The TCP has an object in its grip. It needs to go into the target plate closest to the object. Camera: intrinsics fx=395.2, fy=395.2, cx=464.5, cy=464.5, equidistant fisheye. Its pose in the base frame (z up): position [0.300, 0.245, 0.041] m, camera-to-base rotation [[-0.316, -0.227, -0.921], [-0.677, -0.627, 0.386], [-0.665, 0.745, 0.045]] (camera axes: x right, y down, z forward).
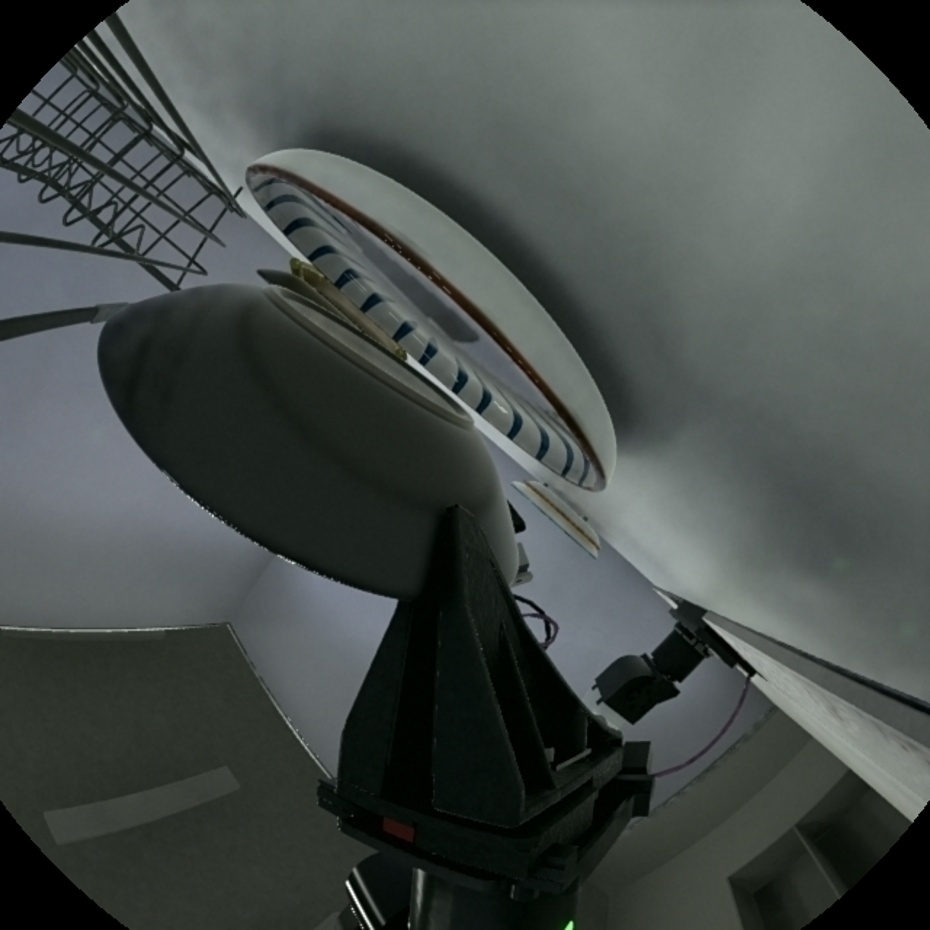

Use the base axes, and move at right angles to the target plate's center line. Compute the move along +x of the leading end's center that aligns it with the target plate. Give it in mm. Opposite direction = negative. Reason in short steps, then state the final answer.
Move right ≈ 10.2 mm, along [-0.67, -0.74, 0.00]
Move to the far side ≈ 7.0 mm, along [-0.74, 0.67, 0.00]
x: 10.2 × -0.67 + 7.0 × -0.74 = -12.0 mm
Answer: -12.0
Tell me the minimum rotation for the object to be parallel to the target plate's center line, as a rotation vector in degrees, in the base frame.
[-1, 9, 0]
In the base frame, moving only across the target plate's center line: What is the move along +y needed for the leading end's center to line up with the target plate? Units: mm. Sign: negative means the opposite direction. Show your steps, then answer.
Move right ≈ 10.2 mm, along [-0.67, -0.74, 0.00]
Move to the far side ≈ 7.0 mm, along [-0.74, 0.67, 0.00]
y: 10.2 × -0.74 + 7.0 × 0.67 = -2.9 mm
Answer: -2.9
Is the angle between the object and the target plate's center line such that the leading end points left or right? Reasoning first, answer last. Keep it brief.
Leading end at [375, 349]
30 mm back along its center line: [336, 407]
If it were straight, that would be at [328, 403]
The difference has a component of 8.4 px right
At about 2.3 px/mm, that's 8.4 / 2.3 = 3.7 mm
Its back end leans asin(3.7 / 30) = 7° that way, so its leading end points left
Answer: left
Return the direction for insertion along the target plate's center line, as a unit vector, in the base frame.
[0.00, 0.00, -1.00]
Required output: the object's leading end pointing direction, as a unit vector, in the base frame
[0.16, 0.02, -0.99]
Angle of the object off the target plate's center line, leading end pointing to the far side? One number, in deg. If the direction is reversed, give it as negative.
-6
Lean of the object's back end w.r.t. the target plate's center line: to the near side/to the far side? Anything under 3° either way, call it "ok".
far side
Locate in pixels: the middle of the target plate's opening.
[415, 339]
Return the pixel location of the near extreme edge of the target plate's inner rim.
[462, 310]
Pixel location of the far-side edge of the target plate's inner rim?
[402, 348]
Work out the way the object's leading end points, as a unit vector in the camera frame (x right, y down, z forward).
[0.59, -0.78, -0.18]
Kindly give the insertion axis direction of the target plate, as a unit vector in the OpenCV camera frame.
[0.67, -0.75, -0.04]
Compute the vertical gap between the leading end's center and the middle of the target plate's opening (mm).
15.2
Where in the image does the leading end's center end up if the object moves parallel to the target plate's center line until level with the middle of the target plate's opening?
[399, 322]
